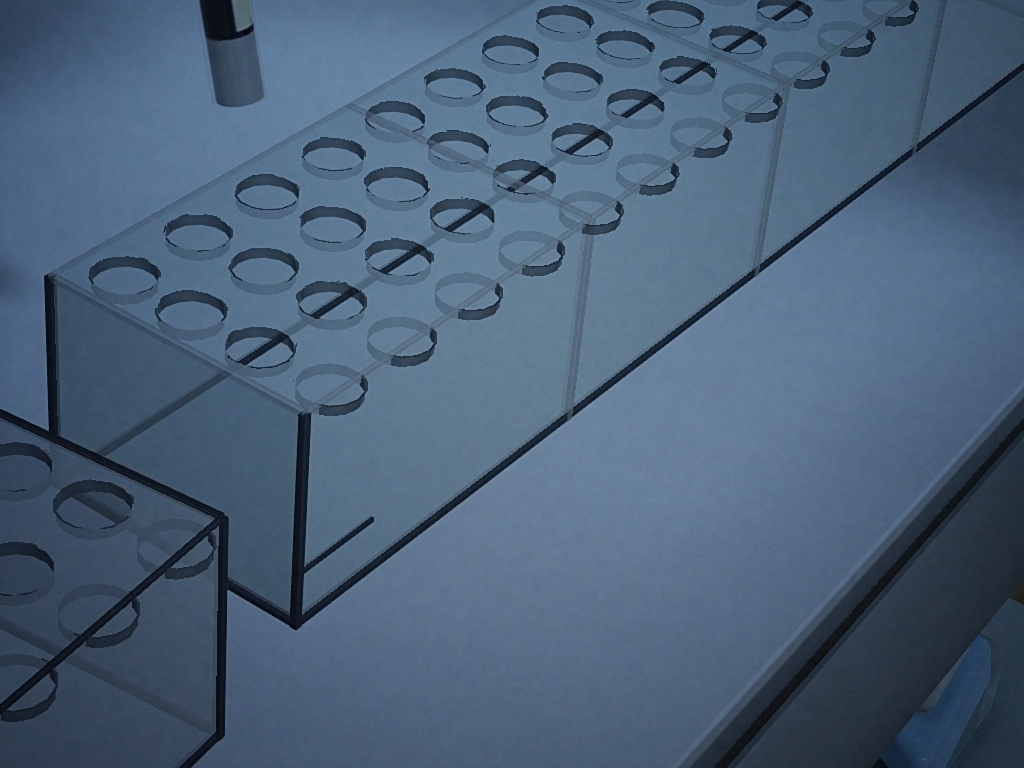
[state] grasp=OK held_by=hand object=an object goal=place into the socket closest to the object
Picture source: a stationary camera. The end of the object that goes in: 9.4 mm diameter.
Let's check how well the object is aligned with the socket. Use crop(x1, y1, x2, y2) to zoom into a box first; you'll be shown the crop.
crop(0, 0, 450, 450)
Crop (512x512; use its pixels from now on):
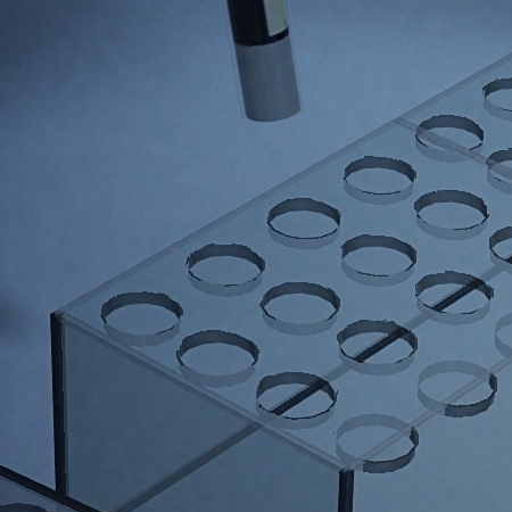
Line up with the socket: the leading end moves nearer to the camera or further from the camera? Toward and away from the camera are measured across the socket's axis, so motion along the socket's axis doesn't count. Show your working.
Leading end at x=273, y=110, socket at x=300, y=303
Gap along the axis ≈ 33.6 mm
Pushed straight in, it lands at x=271, y=298
Its miss has a component of 4.4 px further from the camera
Scale that way ≈ 3.67 px/mm
Offset = 4.4 / 3.67 = 1.2 mm
So: Nearer
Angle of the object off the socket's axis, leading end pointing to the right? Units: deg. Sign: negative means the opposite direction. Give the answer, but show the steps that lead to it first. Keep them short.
Leading end at x=273, y=110
10 mm back along its center line: x=262, y=47
If it were straight, that would be at x=273, y=51
The difference has a component of 11.1 px to the left
At about 6.9 px/mm, that's 11.1 / 6.9 = 1.6 mm
Its back end leans asin(1.6 / 10) = 9° that way, so its leading end points to the right
So: 9
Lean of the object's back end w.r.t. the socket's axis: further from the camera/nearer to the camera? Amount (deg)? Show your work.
Leading end at x=273, y=110
10 mm back along its center line: x=262, y=47
If it were straight, that would be at x=273, y=51
The difference has a component of 5.3 px further from the camera
At about 3.42 px/mm, that's 5.3 / 3.42 = 1.5 mm
Its back end leans asin(1.5 / 10) = 9° that way, so its leading end points nearer to the camera
So: 9° further
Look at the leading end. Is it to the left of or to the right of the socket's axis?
Left
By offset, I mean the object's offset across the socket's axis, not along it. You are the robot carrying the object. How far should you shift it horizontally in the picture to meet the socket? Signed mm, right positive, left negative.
+4.5 mm
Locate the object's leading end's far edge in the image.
x=274, y=98
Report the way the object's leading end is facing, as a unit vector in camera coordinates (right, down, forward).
[0.10, 0.87, 0.48]
